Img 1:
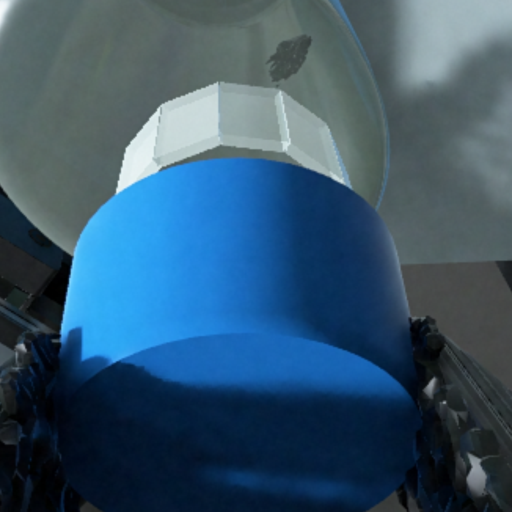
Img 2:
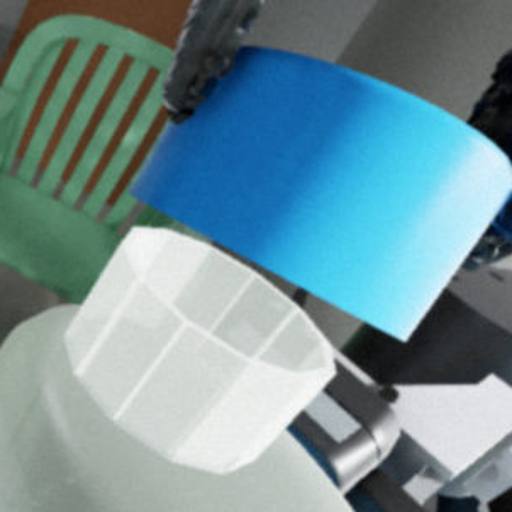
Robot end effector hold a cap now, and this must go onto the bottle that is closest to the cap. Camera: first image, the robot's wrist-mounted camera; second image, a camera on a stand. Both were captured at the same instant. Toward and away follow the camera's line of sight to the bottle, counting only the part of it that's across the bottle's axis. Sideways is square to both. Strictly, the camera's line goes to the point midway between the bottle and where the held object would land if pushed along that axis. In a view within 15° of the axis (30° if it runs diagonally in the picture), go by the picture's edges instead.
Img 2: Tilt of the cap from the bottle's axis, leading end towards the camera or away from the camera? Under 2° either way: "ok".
towards
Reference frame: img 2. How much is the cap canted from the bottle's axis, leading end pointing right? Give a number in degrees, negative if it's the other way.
4.5
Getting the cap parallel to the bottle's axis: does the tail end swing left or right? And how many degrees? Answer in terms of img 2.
4.5° right
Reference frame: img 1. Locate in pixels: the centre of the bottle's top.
(236, 254)
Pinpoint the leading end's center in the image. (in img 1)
(236, 279)
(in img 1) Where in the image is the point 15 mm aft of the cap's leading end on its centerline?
(238, 392)
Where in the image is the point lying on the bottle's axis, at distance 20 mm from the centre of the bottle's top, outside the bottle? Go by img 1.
(240, 356)
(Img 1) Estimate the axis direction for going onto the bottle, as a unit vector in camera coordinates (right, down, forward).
[-0.03, -0.32, 0.95]
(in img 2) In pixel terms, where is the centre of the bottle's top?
(226, 293)
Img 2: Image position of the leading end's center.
(253, 260)
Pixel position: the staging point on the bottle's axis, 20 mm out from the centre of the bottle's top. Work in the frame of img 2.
(318, 171)
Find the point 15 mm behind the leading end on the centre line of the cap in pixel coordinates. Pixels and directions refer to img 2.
(317, 160)
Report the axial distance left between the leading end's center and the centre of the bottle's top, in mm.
6
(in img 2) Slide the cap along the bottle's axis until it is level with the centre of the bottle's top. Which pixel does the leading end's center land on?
(227, 295)
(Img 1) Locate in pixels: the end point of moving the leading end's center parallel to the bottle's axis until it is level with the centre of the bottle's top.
(234, 252)
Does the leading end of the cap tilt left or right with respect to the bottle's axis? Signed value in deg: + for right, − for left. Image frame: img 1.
0.8
